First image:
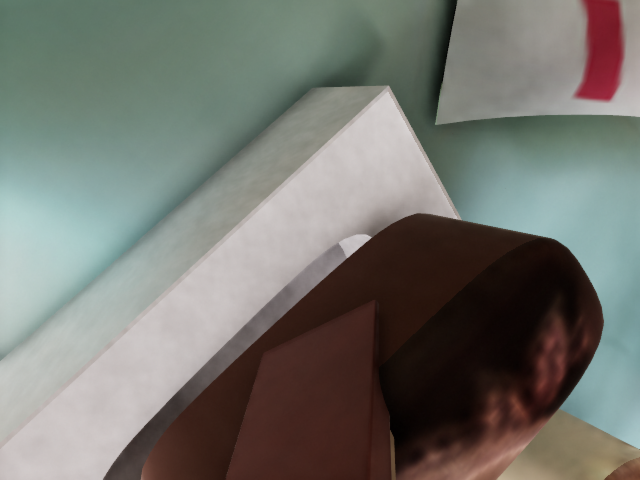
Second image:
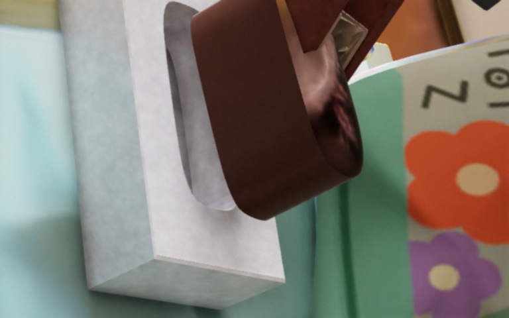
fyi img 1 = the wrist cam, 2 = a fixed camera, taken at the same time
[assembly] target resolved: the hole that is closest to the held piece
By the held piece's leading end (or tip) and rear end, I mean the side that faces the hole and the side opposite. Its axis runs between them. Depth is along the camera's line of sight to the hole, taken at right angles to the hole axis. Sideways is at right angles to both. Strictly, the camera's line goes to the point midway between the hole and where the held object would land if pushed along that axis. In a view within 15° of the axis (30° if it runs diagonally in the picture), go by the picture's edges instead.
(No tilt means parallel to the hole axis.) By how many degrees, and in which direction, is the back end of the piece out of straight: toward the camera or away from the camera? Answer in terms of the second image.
9°, away from the camera
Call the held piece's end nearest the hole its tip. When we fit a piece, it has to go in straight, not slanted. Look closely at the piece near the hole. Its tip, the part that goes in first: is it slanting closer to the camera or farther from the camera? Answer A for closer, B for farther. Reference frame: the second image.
A
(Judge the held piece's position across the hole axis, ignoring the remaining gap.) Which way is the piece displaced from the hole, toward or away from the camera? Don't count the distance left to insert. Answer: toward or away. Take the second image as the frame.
toward
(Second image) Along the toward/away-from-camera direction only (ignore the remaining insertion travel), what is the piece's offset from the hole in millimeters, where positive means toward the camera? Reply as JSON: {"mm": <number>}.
{"mm": 3}
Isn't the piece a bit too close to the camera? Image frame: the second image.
Yes
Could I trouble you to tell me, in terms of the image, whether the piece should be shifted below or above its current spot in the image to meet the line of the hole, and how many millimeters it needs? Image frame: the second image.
Above, 9 mm
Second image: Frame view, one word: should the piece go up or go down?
up
